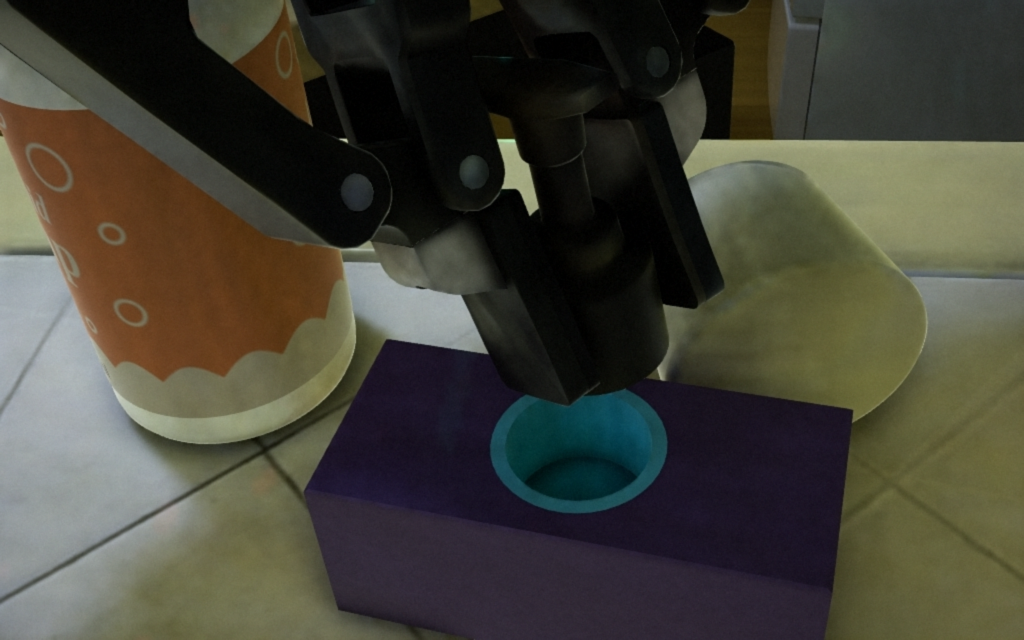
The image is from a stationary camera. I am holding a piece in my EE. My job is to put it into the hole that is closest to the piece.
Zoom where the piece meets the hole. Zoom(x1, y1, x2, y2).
zoom(350, 10, 980, 640)
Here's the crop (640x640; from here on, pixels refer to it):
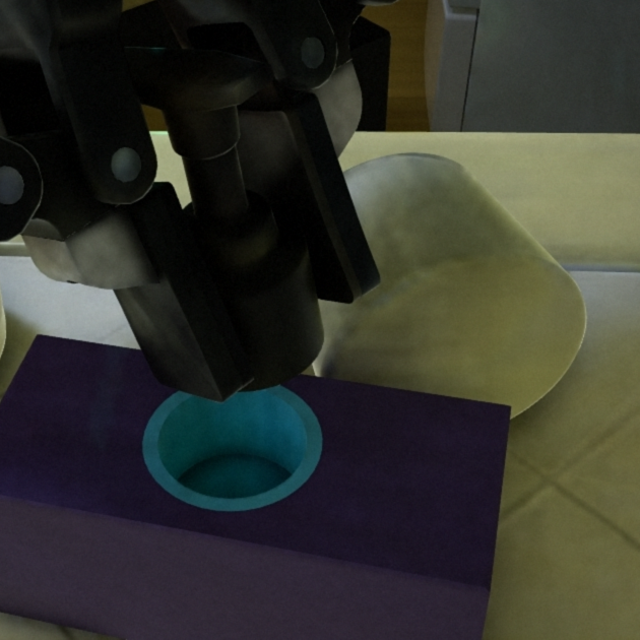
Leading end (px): (251, 343)
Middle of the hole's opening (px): (232, 439)
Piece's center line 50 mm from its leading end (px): (206, 101)
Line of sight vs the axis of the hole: 42°
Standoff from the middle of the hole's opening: 28.1 mm
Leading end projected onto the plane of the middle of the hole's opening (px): (254, 447)
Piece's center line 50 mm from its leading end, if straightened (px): (242, 105)
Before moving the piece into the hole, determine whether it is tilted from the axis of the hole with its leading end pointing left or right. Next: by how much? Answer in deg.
Right, 6°
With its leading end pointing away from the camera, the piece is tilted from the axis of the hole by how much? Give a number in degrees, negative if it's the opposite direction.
-3
